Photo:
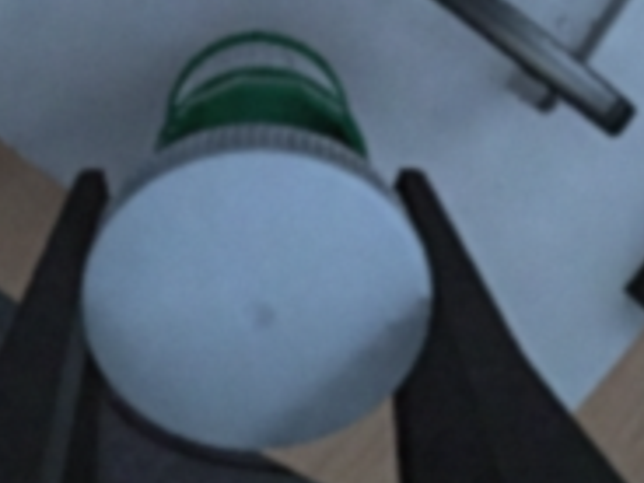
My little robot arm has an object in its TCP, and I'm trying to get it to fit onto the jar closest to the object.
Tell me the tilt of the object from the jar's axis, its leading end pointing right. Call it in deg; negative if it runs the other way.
-0.6
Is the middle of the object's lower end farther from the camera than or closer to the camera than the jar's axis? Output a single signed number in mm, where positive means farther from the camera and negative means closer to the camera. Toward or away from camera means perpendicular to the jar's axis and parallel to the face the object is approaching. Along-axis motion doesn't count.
3
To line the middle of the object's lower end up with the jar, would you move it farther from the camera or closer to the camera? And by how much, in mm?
3 mm closer
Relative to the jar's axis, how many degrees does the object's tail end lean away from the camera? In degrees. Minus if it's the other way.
3.3
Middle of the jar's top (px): [262, 191]
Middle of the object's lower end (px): [255, 280]
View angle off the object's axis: 27.3°
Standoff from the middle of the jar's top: 28 mm
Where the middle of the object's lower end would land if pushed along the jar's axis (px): [253, 207]
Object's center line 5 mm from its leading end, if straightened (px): [255, 297]
